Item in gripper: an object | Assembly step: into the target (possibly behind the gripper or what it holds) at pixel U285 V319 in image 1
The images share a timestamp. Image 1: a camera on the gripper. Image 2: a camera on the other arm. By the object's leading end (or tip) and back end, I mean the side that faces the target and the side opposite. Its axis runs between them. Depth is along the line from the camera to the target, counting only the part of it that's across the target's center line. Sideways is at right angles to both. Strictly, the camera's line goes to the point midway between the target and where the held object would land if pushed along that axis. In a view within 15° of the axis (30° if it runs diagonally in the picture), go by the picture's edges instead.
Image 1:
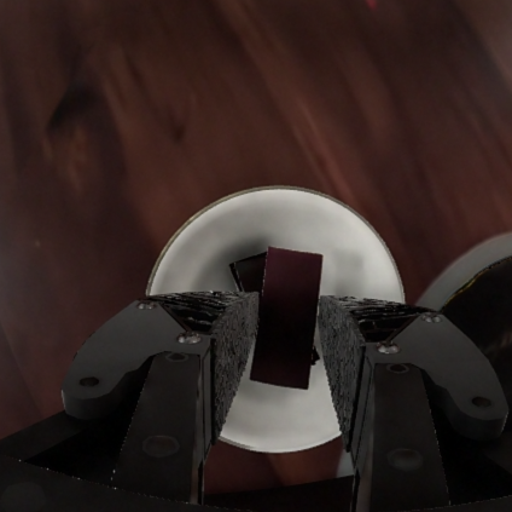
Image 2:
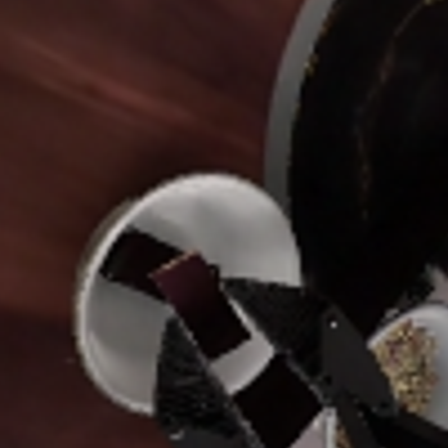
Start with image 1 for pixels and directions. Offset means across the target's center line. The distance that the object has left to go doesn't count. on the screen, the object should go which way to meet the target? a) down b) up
a

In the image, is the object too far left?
Yes

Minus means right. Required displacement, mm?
-1.0 mm

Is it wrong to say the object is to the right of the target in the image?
Yes

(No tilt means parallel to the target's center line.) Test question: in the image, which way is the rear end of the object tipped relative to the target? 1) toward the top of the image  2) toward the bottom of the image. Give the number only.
1

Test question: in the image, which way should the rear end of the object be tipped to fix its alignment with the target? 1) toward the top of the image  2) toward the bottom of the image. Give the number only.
2

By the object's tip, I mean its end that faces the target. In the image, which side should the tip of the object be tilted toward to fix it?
Left

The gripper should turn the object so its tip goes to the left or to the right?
So the tip goes to the left.

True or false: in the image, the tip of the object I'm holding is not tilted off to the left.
True
